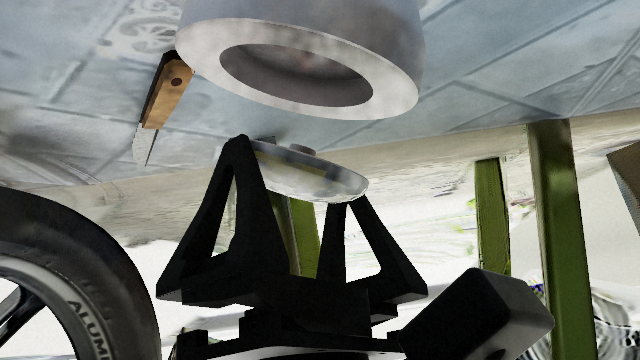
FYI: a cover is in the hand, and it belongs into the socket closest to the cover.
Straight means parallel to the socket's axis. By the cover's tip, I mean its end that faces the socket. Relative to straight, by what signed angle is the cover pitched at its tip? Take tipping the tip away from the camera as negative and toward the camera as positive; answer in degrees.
+5°

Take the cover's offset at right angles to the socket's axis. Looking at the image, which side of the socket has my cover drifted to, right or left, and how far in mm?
Right, 11.4 mm

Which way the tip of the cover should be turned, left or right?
It should be turned to the left.

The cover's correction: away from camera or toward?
Toward the camera.
